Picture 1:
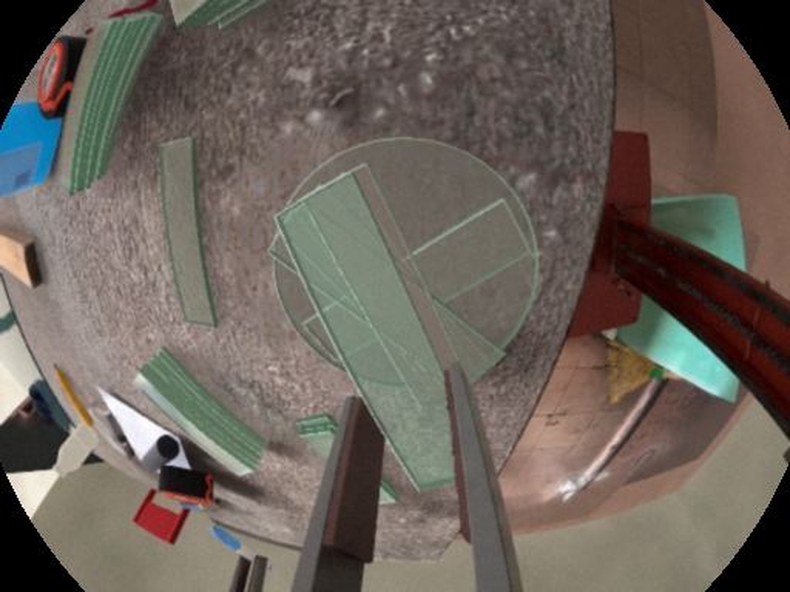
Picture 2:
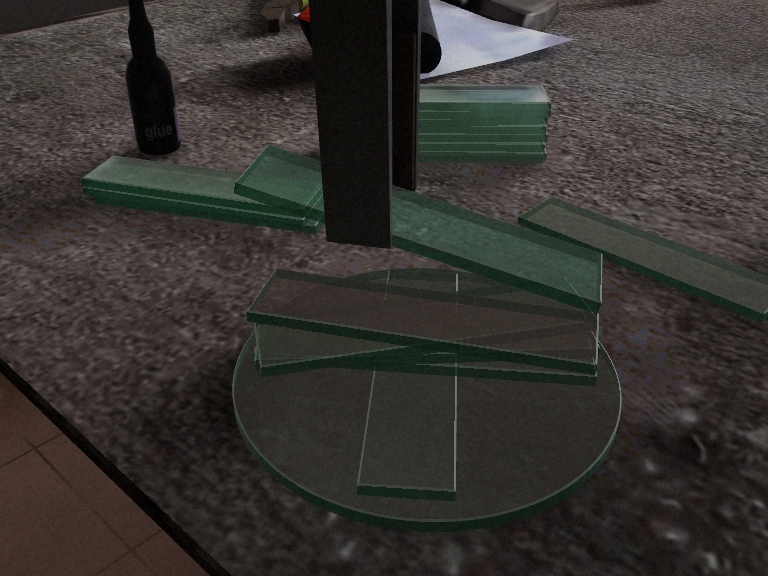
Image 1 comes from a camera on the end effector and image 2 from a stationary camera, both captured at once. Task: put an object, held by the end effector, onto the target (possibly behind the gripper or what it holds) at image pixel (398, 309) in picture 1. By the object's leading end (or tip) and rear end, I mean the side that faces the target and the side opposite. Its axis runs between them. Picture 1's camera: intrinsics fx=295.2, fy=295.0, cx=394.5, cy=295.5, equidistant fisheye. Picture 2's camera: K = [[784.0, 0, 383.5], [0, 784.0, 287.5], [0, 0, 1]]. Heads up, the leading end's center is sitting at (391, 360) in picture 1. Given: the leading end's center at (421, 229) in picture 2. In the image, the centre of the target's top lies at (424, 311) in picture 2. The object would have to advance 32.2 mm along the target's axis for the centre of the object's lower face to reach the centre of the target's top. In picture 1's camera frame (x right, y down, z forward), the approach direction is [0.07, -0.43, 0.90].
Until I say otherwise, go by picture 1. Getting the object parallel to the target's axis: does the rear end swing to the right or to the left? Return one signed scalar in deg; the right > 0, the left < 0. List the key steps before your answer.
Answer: Leading end at (391, 360)
10 mm back along its center line: (386, 373)
If it were straight, that would be at (389, 379)
The difference has a component of 3.5 px to the left
At about 3.23 px/mm, that's 3.5 / 3.23 = 1.1 mm
Its rear end leans asin(1.1 / 10) = 6° that way, so its leading end points to the right
Answer: 6
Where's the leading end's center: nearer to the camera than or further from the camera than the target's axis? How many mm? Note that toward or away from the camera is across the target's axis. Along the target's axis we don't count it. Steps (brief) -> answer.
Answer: Picture 1: leading end at (391, 360), target at (398, 309)
Picture 2: leading end at (421, 229), target at (424, 311)
Let g be the gap along the axis, d the offset away from picture 1's camera, and s the offset to the right in picture 1
s ≈ 0.1 mm
In picture 1 it looks 17.3 mm out along the axis: 0.47 g + 0.88 d = 17.3
In picture 2 it looks 27.2 mm out along the axis: 0.82 g + 0.38 d - 0.43 s = 27.2
Solving: g = 32.0 mm, d = 2.5 mm
Answer: further, 2.5 mm
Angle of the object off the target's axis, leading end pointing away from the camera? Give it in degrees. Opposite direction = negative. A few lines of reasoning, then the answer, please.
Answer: Leading end at (391, 360)
10 mm back along its center line: (386, 373)
If it were straight, that would be at (389, 379)
The difference has a component of 4.9 px nearer to the camera
At about 2.39 px/mm, that's 4.9 / 2.39 = 2.1 mm
Its rear end leans asin(2.1 / 10) = 12° that way, so its leading end points further from the camera
Answer: 12
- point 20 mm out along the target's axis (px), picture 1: (395, 334)
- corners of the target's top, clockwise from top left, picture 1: (299, 198), (364, 162), (473, 392), (421, 408)
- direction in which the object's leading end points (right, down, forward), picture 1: [0.15, -0.22, 0.96]
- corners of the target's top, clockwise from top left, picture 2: (276, 268), (599, 311), (598, 363), (247, 312)
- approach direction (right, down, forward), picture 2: [0.00, 0.83, 0.55]
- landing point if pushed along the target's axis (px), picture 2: (418, 309)
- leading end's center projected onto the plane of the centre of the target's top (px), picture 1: (397, 314)
